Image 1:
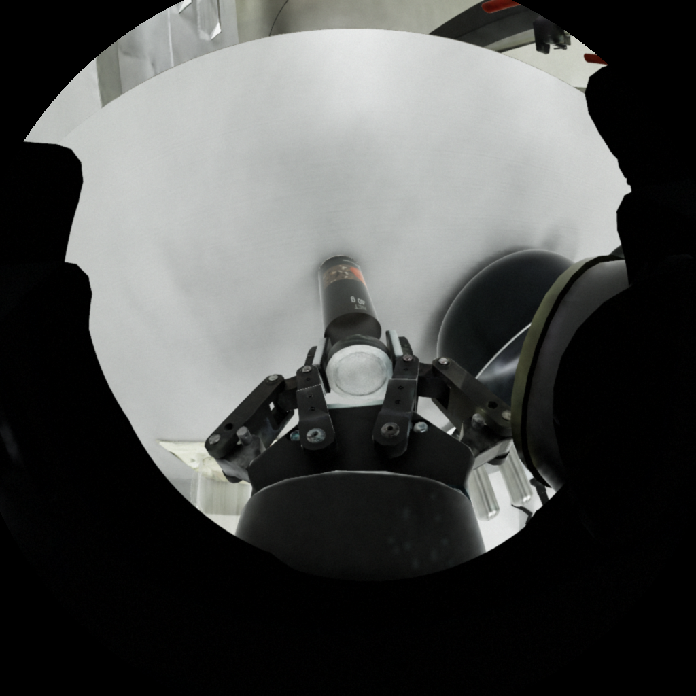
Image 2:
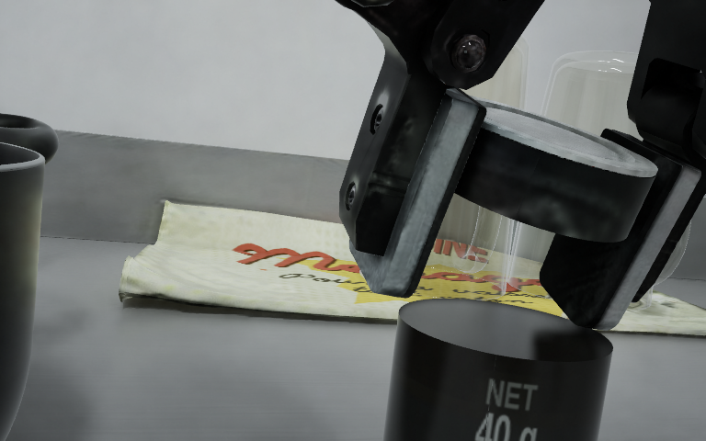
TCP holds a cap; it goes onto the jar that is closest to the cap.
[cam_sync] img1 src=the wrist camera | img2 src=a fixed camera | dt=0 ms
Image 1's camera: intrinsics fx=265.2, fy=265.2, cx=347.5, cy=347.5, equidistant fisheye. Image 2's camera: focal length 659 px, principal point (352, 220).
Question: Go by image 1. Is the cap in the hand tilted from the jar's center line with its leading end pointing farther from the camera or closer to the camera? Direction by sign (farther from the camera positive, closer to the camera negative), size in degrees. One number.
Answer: 15
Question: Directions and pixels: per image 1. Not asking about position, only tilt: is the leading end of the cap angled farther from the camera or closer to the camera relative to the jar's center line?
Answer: farther
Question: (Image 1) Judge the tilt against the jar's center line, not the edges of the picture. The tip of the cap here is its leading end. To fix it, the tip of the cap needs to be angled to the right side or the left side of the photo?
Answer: It needs to be angled to the left side.
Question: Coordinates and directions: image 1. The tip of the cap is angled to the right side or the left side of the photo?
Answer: It is angled to the right side.
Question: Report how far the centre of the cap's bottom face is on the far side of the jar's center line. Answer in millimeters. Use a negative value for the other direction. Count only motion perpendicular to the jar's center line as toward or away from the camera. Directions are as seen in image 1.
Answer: 0.1
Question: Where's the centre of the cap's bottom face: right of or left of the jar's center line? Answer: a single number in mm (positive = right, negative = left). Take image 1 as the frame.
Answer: 0.1
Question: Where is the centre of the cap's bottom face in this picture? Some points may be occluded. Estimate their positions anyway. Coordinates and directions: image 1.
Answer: (359, 363)
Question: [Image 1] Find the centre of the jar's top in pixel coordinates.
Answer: (353, 335)
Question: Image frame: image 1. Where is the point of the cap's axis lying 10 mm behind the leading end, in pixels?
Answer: (359, 372)
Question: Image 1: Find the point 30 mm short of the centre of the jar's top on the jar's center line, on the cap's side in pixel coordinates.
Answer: (360, 368)
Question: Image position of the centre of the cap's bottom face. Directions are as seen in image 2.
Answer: (520, 193)
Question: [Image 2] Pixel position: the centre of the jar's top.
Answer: (502, 325)
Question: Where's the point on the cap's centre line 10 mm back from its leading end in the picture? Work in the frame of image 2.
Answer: (540, 143)
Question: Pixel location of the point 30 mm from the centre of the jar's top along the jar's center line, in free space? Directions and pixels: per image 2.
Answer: (524, 170)
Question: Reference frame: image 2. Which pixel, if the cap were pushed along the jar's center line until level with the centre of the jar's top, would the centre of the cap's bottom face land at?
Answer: (501, 325)
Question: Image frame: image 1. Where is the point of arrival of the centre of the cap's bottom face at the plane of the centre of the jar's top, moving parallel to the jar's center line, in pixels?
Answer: (353, 335)
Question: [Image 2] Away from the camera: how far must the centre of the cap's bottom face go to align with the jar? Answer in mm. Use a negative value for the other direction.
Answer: -0.1
